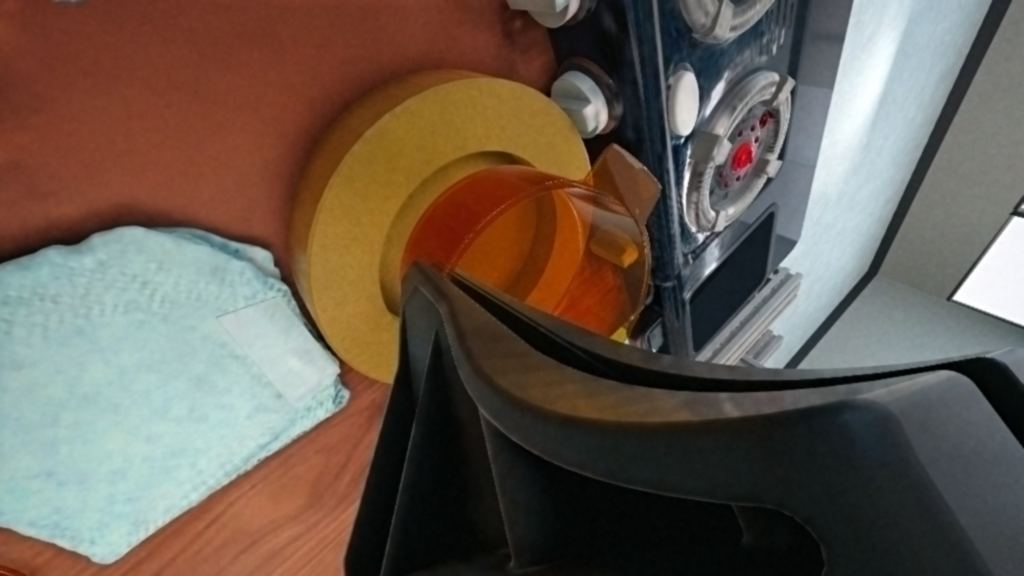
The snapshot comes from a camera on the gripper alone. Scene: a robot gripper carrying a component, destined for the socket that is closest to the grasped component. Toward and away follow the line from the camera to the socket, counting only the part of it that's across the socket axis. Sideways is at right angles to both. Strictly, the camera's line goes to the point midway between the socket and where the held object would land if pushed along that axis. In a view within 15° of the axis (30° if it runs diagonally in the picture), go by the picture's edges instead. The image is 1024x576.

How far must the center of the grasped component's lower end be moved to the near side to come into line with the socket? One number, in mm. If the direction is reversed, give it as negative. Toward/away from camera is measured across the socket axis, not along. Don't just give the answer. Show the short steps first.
Leading end at (500, 270), socket at (479, 255)
Gap along the axis ≈ 15.2 mm
Pushed straight in, it lands at (480, 254)
Its miss has a component of 0.0 px to the far side
Scale that way ≈ 1.73 px/mm
Offset = 0.0 / 1.73 = 0.0 mm
Answer: 0.0

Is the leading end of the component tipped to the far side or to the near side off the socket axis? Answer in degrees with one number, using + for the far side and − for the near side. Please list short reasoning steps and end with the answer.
If it were straight, the component would be seen about 46° from end-on
It's seen about 37° from end-on
Its tail end leans 46 - 37 = 9° to the near side, so its leading end points to the far side
Answer: 9
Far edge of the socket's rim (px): (530, 294)
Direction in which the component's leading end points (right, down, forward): [-0.50, -0.41, 0.77]
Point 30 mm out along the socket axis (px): (522, 288)
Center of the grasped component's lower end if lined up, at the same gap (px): (499, 271)
